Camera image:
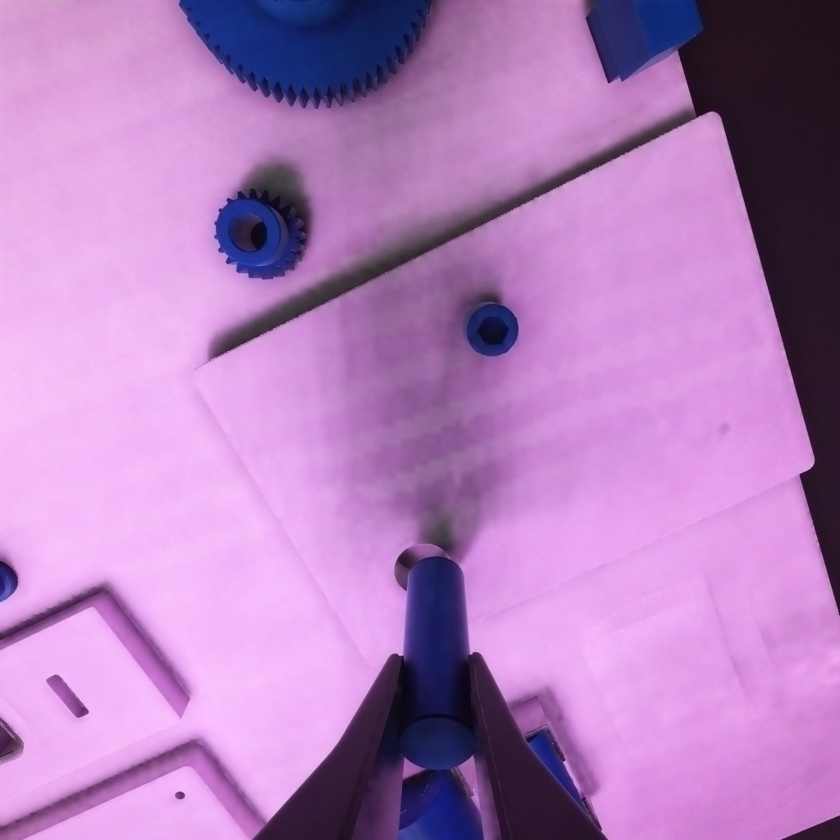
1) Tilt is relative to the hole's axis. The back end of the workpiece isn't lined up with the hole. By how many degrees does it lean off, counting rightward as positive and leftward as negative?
-6°
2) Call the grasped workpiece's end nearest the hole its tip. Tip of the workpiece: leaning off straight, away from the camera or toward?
Toward
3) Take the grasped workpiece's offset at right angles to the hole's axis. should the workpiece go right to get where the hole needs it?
no
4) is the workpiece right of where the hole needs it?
yes
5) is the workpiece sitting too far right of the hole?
yes
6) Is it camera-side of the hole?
Yes.
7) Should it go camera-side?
No.
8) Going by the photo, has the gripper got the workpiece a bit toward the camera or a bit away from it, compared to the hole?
A bit toward the camera, 2.3 mm.
